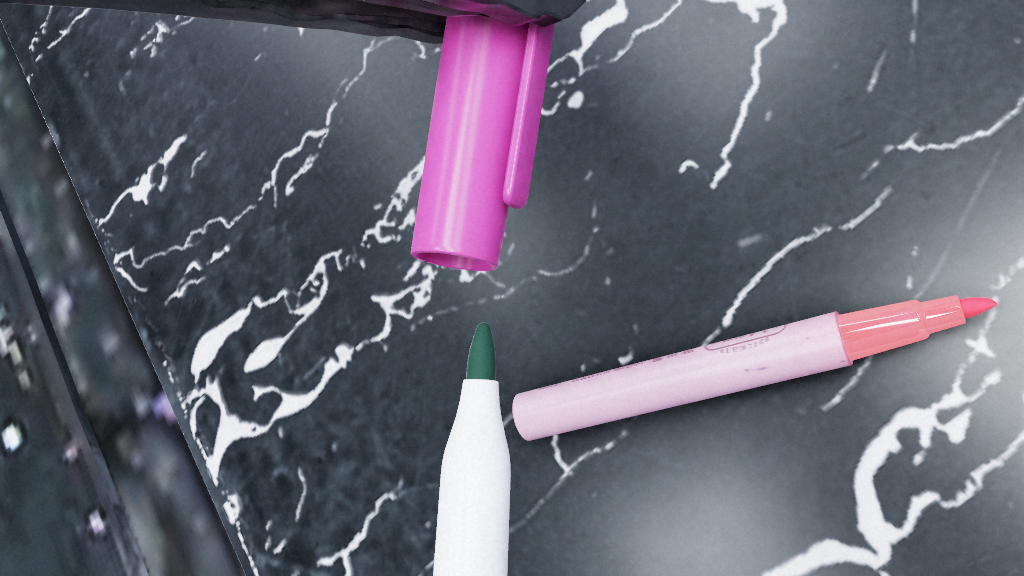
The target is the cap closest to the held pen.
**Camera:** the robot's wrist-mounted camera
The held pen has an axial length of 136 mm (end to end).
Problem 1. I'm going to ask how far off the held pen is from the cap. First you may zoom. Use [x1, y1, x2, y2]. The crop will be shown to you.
[260, 130, 690, 560]
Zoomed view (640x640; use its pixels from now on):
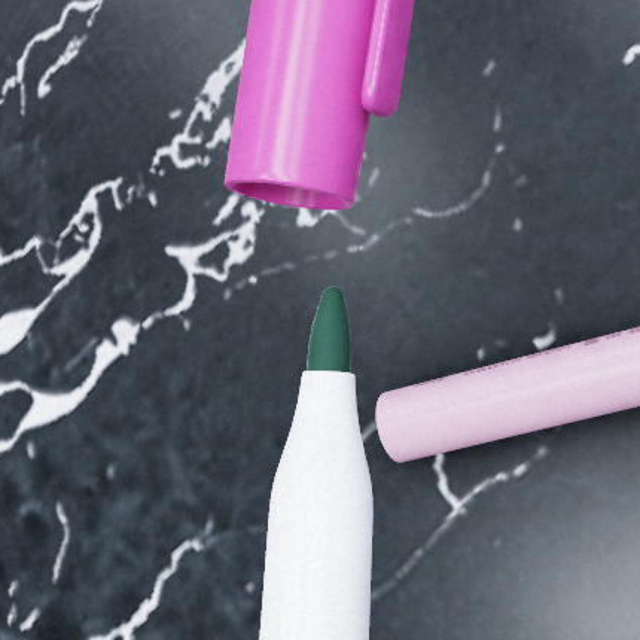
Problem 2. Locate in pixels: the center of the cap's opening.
(289, 195)
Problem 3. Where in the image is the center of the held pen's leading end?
(333, 286)
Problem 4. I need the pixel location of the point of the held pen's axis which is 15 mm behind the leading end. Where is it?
(323, 478)
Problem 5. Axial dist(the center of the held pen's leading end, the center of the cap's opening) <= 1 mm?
No
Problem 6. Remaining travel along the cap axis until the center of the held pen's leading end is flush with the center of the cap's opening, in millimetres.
7.1 mm
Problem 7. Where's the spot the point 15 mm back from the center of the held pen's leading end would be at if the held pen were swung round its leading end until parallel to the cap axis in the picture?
(304, 476)
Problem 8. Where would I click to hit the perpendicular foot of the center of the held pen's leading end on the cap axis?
(275, 281)
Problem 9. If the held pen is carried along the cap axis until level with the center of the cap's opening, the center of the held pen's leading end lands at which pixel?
(346, 198)
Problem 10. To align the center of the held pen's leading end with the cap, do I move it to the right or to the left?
Left
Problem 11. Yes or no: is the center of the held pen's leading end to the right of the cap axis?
Yes
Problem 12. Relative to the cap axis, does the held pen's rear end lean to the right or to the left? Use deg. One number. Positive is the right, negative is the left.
+5
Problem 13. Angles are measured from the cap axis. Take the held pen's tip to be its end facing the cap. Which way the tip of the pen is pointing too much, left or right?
It points too much to the left.
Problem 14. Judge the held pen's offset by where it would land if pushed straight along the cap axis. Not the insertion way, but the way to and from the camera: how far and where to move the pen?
2.8 mm farther from the camera
